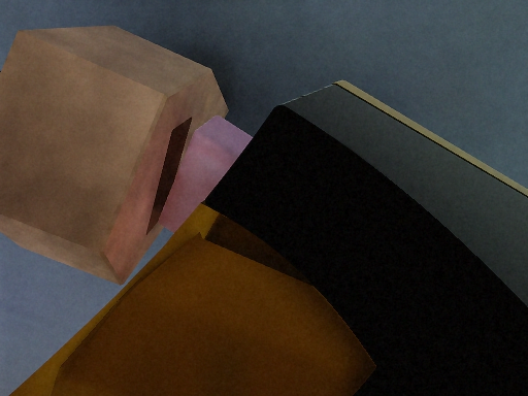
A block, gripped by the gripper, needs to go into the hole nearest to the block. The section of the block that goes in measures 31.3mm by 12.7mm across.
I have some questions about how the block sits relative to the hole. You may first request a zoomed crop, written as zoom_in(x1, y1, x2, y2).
zoom_in(10, 0, 320, 310)
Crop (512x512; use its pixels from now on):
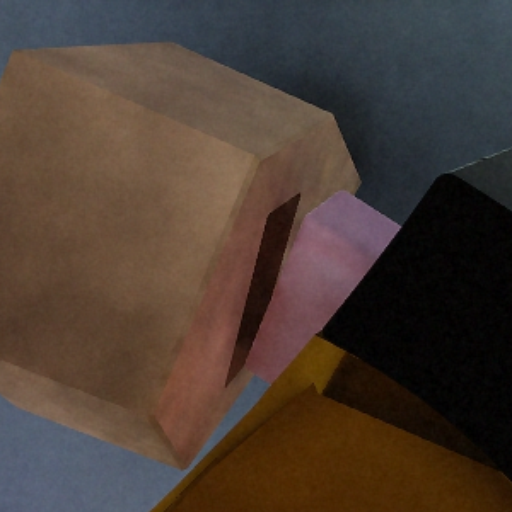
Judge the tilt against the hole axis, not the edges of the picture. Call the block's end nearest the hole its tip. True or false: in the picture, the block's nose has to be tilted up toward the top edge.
False
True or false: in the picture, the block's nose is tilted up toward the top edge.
True
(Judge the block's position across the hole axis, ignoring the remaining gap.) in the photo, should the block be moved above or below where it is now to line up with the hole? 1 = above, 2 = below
2
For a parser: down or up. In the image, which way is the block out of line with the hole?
up
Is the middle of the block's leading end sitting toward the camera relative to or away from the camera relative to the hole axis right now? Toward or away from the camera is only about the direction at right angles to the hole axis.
Toward
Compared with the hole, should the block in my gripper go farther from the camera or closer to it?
It should go farther from the camera.
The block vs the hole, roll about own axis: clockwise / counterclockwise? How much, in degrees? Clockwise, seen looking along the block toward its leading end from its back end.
Counterclockwise, 7 degrees
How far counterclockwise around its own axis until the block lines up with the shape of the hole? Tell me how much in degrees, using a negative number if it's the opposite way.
-7
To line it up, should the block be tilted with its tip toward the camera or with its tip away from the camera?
Tilt it 2° with its tip toward the camera.
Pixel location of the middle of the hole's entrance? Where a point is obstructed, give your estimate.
(261, 294)
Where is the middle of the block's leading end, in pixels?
(286, 282)
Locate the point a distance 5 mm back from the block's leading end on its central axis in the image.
(316, 300)
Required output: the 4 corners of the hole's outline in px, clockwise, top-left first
(267, 214), (303, 185), (256, 349), (221, 396)
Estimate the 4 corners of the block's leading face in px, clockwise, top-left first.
(300, 213), (343, 181), (277, 329), (236, 372)
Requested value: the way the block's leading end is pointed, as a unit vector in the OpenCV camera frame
[-0.84, -0.54, -0.04]
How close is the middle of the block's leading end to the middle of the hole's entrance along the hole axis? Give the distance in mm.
3.9 mm
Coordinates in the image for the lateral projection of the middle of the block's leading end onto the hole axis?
(284, 304)
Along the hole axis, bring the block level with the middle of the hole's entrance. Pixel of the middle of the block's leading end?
(261, 271)
